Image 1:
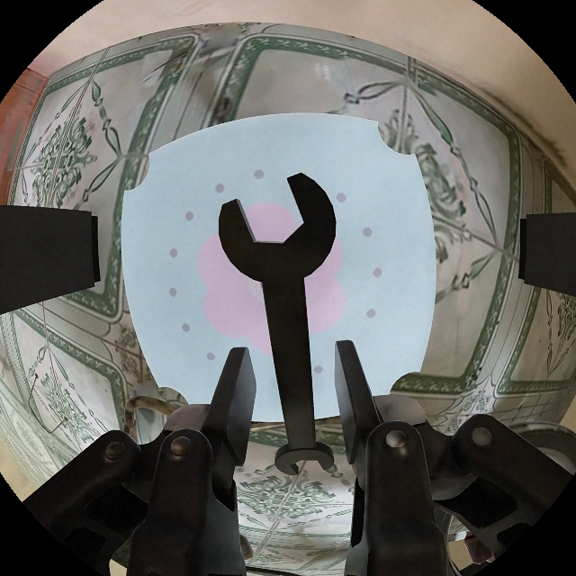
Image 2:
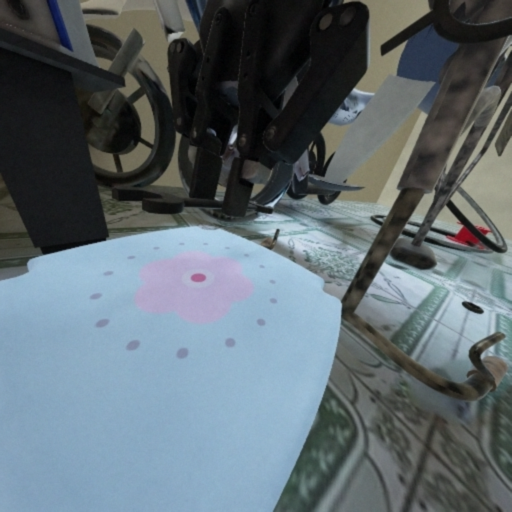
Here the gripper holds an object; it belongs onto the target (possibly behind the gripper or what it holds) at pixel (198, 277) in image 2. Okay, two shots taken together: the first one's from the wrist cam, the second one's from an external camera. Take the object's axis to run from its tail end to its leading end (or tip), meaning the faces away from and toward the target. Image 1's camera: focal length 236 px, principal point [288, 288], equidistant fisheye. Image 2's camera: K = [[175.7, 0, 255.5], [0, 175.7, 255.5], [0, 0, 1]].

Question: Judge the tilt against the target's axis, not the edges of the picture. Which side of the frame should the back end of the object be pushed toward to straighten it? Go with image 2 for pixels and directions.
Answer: Left
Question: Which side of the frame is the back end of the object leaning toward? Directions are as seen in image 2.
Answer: Right
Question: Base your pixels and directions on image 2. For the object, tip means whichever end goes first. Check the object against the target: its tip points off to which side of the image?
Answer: Left
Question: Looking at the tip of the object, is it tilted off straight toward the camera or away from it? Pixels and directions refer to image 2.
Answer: Toward
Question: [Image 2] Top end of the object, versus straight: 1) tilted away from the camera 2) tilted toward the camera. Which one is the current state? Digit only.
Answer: 1
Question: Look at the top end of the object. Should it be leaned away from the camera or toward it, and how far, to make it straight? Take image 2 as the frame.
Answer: Toward the camera, 4 degrees
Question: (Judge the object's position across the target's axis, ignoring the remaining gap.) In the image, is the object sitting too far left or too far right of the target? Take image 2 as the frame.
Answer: Right
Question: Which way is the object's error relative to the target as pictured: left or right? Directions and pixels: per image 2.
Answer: Right
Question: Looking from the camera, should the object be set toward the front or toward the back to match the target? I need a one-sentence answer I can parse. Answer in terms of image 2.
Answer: It should be set toward the front.
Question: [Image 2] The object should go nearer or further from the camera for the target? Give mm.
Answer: Nearer, 29.0 mm.
